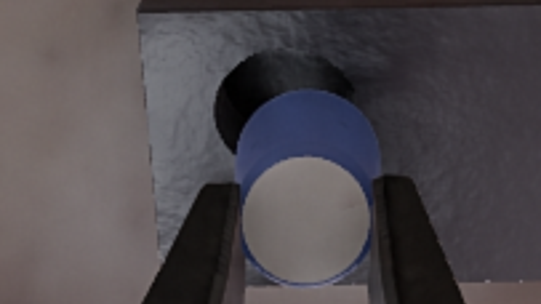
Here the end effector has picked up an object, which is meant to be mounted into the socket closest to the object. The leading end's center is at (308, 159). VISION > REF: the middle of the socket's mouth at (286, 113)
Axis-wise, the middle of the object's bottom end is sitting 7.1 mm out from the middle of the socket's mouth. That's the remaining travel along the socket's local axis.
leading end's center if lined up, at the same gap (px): (283, 145)
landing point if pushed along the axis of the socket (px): (309, 126)
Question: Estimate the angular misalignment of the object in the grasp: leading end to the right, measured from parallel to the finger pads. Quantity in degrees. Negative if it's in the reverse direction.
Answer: 0
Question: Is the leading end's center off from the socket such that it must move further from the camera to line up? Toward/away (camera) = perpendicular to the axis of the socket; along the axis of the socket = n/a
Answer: no
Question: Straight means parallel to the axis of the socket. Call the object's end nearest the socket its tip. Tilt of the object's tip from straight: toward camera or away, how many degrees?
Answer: Away, 14°
